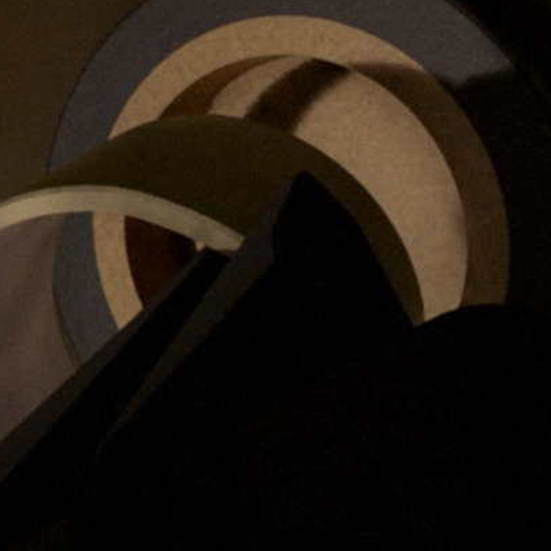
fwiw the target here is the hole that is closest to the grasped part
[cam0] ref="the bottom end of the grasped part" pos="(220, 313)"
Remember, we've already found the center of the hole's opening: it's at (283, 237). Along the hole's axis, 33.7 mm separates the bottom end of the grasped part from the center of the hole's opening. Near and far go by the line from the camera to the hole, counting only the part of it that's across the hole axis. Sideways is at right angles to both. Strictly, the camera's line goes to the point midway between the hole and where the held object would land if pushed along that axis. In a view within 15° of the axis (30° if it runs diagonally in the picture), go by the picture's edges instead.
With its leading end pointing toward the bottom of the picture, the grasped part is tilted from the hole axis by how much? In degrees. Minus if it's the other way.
-10.5

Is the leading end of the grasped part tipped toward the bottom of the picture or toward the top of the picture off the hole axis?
up

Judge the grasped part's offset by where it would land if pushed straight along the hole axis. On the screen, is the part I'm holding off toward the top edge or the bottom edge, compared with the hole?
bottom

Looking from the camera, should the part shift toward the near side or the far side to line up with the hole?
Near side

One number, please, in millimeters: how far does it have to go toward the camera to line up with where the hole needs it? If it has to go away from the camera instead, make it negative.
+5.6 mm
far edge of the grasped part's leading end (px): (76, 398)
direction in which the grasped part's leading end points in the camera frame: [0.26, -0.19, 0.95]
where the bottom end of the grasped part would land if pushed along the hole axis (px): (279, 273)
